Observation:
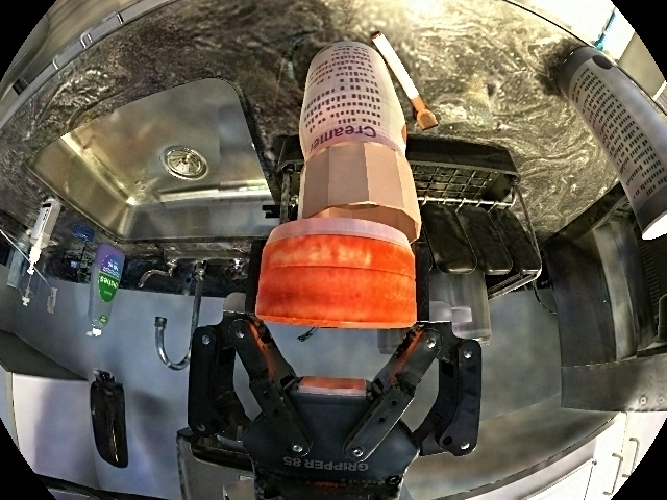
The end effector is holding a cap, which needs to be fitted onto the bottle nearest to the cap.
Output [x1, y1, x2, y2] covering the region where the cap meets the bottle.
[130, 100, 470, 440]
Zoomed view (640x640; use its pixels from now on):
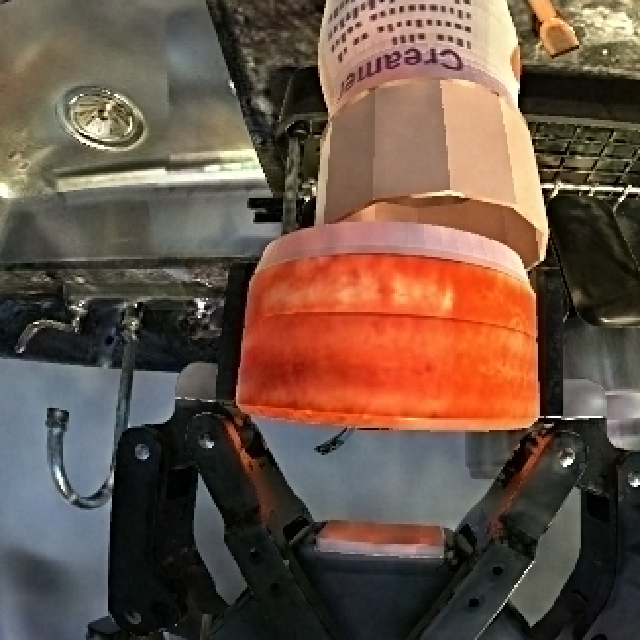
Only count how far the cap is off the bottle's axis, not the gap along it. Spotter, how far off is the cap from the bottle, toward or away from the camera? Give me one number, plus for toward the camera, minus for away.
+7 mm
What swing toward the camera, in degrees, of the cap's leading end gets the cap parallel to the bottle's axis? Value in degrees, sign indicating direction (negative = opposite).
-8
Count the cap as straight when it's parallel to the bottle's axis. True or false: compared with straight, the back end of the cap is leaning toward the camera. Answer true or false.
false
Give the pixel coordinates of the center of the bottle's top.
[431, 256]
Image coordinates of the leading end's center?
[393, 269]
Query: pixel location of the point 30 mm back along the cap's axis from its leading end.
[387, 388]
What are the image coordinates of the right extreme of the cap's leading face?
[523, 273]
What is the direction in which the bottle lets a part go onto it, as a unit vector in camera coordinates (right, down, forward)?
[0.00, -0.92, 0.39]
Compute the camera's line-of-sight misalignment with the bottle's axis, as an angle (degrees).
64°
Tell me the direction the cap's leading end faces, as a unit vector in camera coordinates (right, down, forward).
[0.05, -0.97, 0.25]
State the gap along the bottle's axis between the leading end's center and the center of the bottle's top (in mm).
7 mm
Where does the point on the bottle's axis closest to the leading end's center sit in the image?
[432, 279]
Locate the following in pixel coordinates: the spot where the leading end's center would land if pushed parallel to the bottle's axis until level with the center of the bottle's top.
[393, 245]
